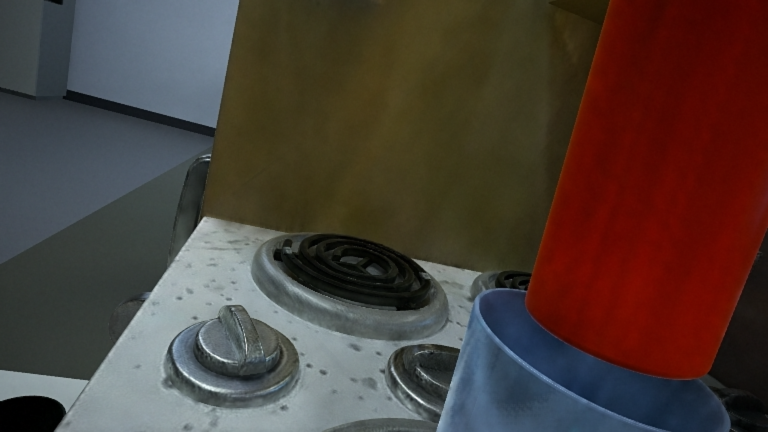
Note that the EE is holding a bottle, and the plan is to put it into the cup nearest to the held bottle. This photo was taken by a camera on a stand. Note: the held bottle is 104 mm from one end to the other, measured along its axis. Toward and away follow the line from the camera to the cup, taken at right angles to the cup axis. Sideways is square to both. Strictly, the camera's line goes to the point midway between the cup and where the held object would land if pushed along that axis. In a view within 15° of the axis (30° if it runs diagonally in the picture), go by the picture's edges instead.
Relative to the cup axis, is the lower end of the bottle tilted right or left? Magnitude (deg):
5° right
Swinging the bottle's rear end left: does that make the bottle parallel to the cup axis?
No
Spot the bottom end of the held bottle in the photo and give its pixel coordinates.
[607, 333]
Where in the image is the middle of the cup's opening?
[588, 347]
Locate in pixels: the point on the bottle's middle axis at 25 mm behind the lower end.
[647, 213]
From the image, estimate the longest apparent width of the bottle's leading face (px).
197
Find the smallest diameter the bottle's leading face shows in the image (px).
52
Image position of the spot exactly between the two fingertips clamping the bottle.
[716, 0]
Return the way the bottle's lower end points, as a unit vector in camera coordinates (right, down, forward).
[-0.20, 0.96, 0.20]
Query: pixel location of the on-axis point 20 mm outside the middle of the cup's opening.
[629, 257]
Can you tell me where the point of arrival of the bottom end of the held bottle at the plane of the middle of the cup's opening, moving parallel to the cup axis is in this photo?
[599, 351]
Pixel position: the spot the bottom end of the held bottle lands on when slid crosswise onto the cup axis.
[596, 329]
